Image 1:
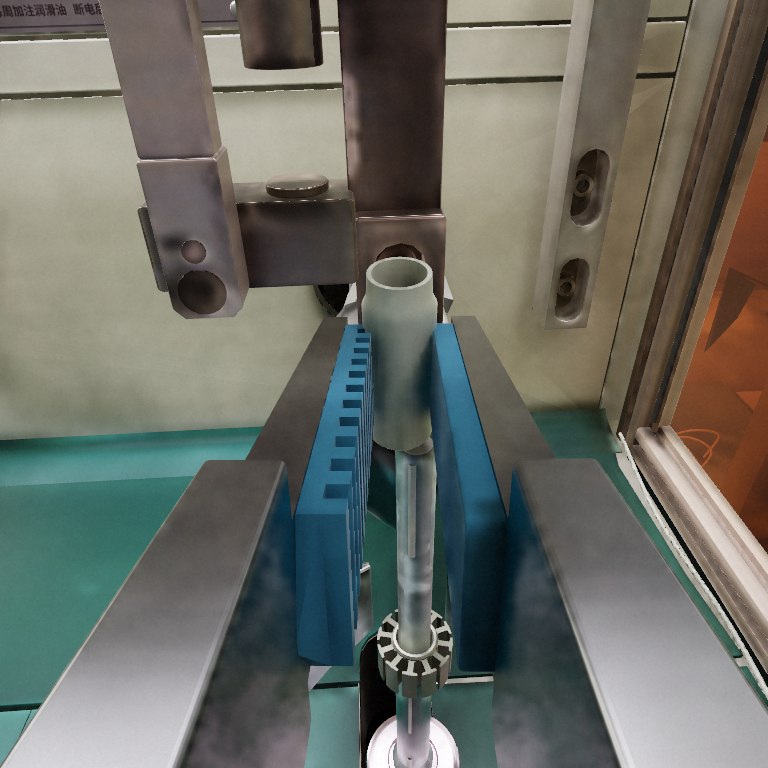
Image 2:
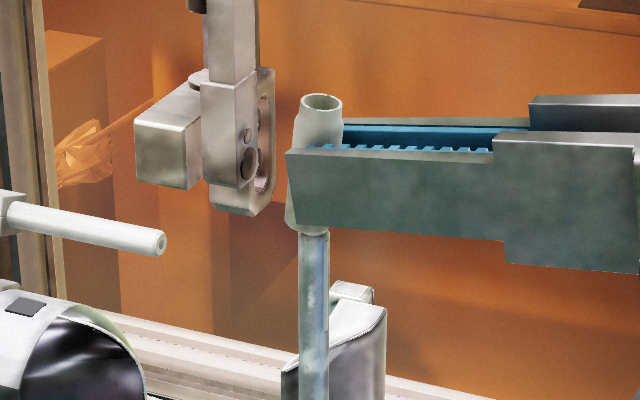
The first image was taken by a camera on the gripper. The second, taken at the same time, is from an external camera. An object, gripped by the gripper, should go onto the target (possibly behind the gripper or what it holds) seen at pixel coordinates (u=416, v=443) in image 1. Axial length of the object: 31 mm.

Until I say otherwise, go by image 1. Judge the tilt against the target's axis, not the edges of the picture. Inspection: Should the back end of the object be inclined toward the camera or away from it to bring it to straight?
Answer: The back end should be inclined 6° away from the camera.
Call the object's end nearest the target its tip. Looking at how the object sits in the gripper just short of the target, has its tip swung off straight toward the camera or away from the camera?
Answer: Its tip has swung 6° away from the camera.
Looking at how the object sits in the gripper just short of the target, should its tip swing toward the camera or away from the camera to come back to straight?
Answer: Its tip should swing 6° toward the camera.
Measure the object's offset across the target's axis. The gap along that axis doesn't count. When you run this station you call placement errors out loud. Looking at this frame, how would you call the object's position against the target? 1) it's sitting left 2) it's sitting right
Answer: 1
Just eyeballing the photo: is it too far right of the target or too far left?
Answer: It's too far left.
